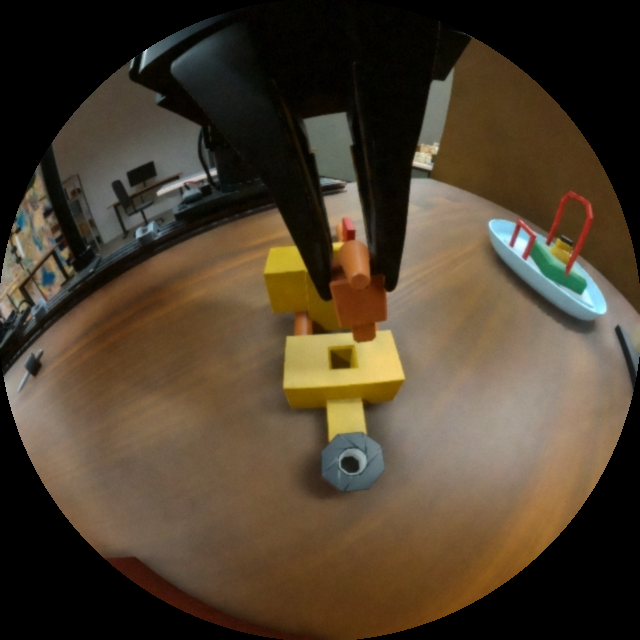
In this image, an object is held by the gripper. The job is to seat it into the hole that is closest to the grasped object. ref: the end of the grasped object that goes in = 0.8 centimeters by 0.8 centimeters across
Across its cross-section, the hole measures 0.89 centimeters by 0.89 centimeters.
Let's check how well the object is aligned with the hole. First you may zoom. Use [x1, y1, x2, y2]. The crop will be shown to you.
[300, 270, 430, 400]
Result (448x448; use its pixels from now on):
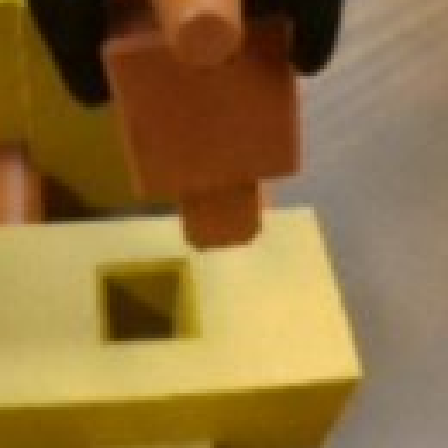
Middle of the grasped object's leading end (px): (221, 229)
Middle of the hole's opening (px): (146, 300)
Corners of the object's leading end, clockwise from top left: (188, 211), (248, 202), (257, 248), (192, 257)
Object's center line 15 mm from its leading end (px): (208, 122)
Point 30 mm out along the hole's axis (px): (161, 88)
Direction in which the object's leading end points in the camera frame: [0.22, 0.72, 0.66]
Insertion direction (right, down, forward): [0.04, 0.69, 0.72]
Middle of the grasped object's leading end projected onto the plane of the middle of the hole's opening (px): (215, 265)
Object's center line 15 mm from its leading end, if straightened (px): (238, 126)

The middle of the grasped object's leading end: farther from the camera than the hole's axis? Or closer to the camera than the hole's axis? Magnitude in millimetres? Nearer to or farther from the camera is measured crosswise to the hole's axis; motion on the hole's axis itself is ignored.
6 mm farther

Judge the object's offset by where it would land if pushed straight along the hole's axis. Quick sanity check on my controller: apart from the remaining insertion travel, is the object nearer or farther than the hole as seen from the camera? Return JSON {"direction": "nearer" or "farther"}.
{"direction": "farther"}

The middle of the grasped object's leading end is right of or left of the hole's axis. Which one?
Right

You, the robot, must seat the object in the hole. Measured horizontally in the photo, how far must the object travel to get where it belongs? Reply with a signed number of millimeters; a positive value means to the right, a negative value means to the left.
-7 mm

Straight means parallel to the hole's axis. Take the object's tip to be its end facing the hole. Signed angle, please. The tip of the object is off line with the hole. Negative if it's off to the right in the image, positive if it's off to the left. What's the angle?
-11°

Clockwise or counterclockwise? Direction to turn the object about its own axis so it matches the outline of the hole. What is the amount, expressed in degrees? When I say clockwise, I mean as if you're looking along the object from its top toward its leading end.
4° counterclockwise

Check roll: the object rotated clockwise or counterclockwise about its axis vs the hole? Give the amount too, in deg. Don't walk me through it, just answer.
4° clockwise

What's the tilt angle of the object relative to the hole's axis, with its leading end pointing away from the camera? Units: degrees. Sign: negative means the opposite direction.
-2
